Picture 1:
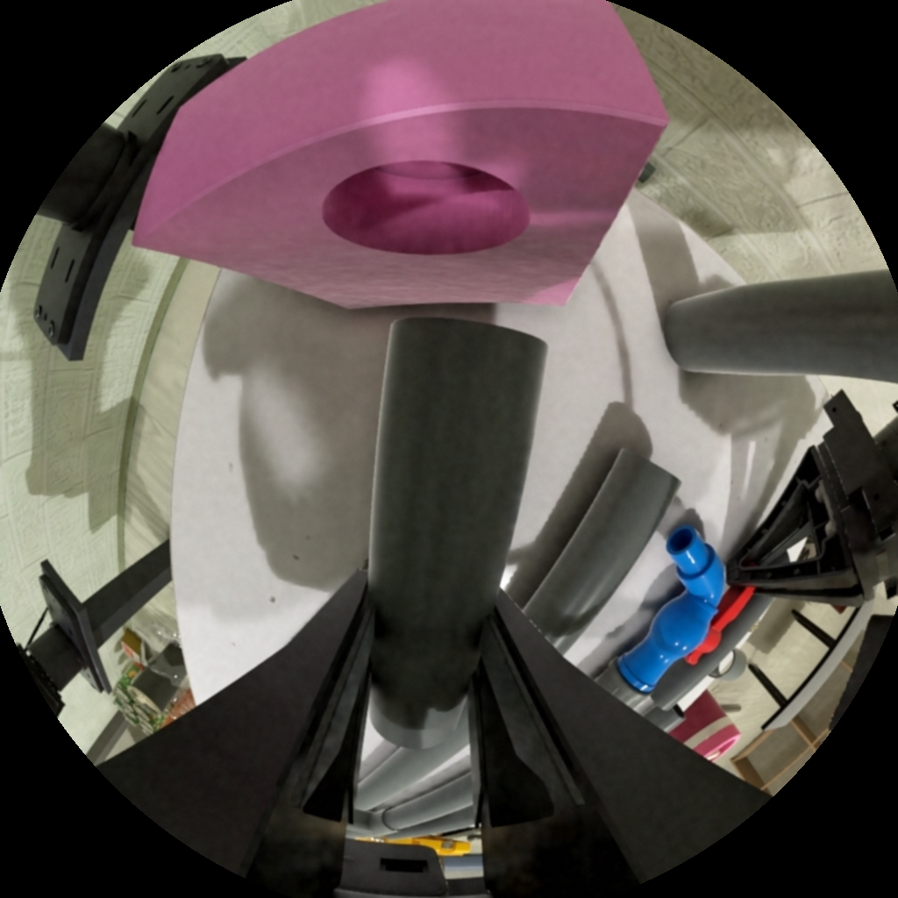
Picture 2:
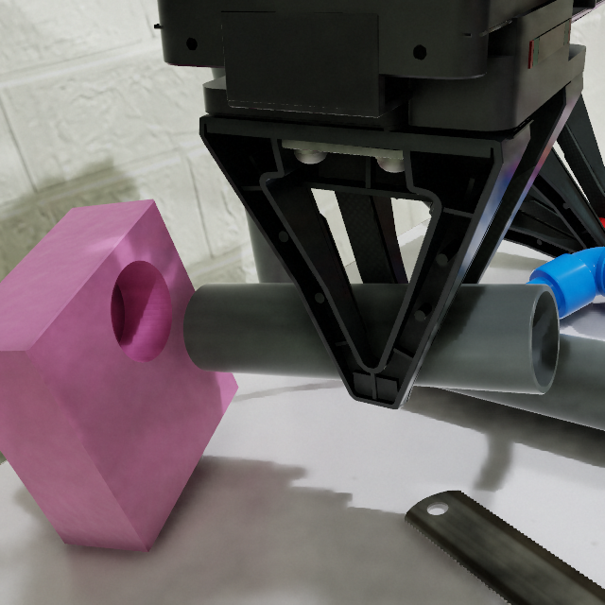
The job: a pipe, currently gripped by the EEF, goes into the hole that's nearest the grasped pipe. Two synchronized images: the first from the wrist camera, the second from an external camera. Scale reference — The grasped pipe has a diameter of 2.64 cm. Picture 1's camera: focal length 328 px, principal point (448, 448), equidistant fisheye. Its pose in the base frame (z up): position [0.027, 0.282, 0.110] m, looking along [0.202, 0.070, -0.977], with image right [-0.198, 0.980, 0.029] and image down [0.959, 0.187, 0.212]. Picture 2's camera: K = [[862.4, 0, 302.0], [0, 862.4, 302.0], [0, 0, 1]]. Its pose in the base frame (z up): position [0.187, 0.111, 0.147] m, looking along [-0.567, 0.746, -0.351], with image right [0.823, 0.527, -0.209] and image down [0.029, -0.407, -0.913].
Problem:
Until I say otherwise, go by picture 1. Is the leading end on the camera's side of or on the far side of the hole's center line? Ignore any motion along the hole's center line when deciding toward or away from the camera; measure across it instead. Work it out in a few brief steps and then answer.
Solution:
Picture 1: leading end at (470, 334), hole at (425, 219)
Picture 2: leading end at (210, 327), hole at (143, 311)
Let g be the gap along the axis, d the offset away from picture 1's camera, and s the offset to the right in picture 1
s ≈ 7.5 mm
In picture 1 it looks 18.6 mm out along the axis: 0.88 g + 0.46 d - 0.04 s = 18.6
In picture 2 it looks 5.5 mm across the axis (down is positive): 0.91 d - 0.41 s = 5.5
Solving: g = 16.6 mm, d = 9.4 mm
So: far side
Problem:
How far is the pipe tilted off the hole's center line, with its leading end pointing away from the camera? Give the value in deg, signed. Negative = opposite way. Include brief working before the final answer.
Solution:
If it were straight, the pipe would be seen about 82° from end-on
It's seen about 82° from end-on
Its back end leans 82 - 82 = 0°
So: 0
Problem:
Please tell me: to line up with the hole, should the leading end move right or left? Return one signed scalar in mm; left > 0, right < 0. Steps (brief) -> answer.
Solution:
Leading end at (470, 334), hole at (425, 219)
Gap along the axis ≈ 16.4 mm
Pushed straight in, it lands at (472, 244)
Its miss has a component of 47.3 px right
Scale that way ≈ 6.3 px/mm
Offset = 47.3 / 6.3 = 7.5 mm
So: 7.5
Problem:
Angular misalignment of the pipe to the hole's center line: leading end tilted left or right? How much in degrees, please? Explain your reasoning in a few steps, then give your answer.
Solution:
Leading end at (470, 334)
50 mm back along its center line: (432, 590)
If it were straight, that would be at (459, 593)
The difference has a component of 26.9 px left
At about 4.86 px/mm, that's 26.9 / 4.86 = 5.5 mm
Its back end leans asin(5.5 / 50) = 6° that way, so its leading end points right
So: right, 6 degrees
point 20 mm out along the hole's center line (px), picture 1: (420, 348)
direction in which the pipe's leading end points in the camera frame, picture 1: [0.14, -0.97, -0.22]
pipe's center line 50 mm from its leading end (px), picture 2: (359, 332)
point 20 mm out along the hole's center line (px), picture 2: (200, 308)
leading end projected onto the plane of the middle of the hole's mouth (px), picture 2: (164, 328)
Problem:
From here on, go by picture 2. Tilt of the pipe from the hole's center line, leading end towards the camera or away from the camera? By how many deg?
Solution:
away, 6 degrees
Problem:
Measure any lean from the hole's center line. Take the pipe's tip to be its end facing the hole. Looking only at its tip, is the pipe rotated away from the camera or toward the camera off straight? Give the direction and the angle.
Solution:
Away from the camera, 6°
